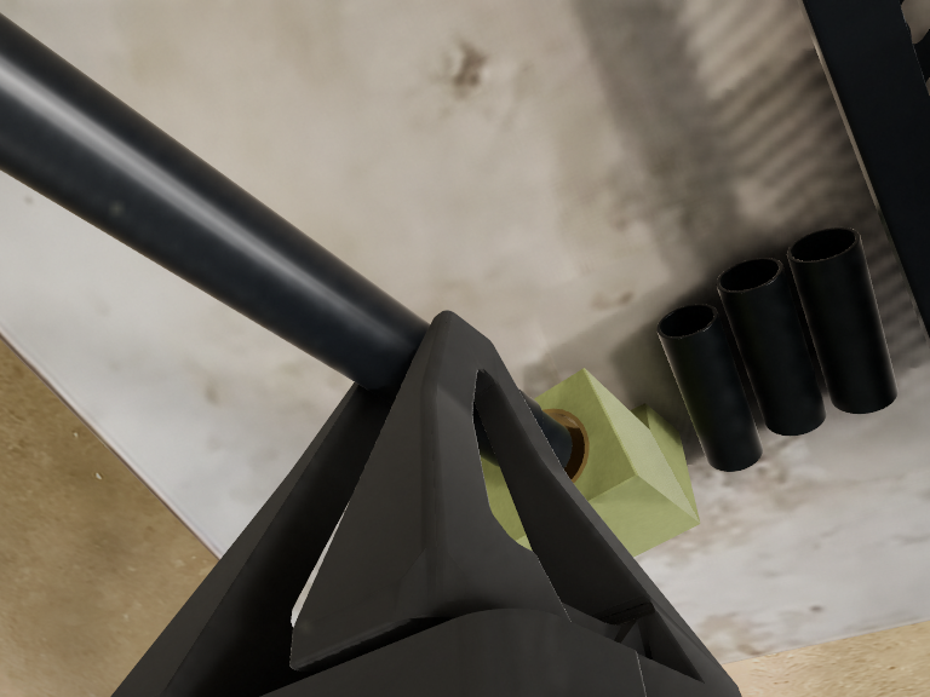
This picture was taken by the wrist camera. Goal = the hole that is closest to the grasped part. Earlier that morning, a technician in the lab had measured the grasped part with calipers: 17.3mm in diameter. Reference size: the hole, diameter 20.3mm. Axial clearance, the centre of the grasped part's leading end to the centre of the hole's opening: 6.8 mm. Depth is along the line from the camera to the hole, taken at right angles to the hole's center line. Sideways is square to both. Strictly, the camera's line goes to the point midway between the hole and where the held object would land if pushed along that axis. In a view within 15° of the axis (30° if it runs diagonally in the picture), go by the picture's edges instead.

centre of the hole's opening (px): (546, 451)
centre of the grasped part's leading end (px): (545, 453)
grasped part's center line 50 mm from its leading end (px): (391, 351)
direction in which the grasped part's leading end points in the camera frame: [0.66, 0.48, 0.57]
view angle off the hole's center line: 32 deg
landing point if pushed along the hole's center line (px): (558, 461)

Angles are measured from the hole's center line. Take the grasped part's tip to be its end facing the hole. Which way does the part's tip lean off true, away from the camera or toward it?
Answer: Toward

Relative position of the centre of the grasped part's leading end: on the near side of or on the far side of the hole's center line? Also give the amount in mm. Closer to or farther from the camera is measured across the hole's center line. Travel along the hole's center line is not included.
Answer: near side, 4 mm
